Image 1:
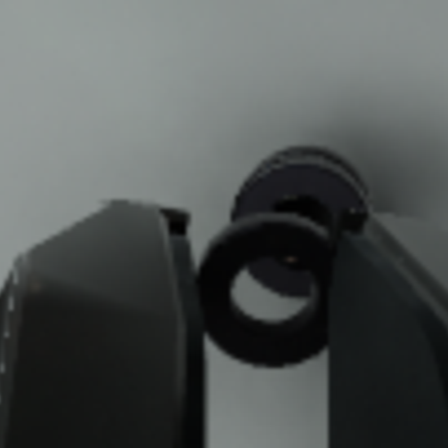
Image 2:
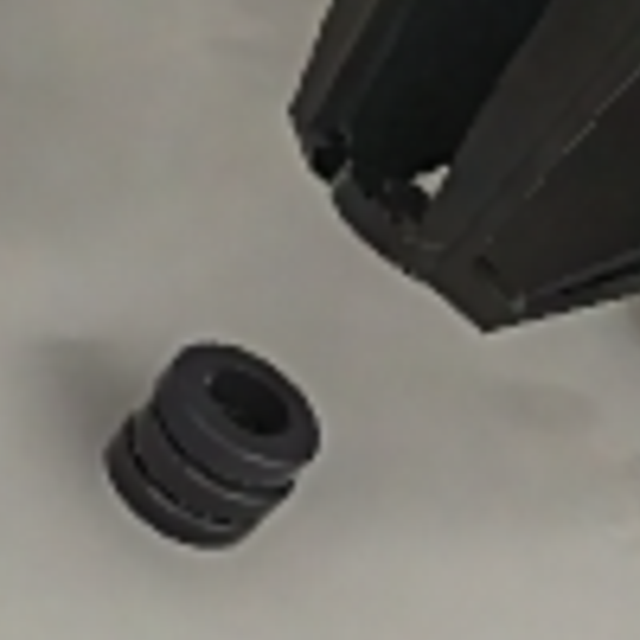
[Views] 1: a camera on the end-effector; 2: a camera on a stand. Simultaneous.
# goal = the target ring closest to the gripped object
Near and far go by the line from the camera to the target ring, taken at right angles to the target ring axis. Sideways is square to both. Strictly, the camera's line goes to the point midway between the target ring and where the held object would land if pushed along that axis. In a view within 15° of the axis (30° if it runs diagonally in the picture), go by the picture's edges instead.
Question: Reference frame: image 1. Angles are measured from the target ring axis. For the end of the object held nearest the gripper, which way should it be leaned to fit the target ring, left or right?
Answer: left
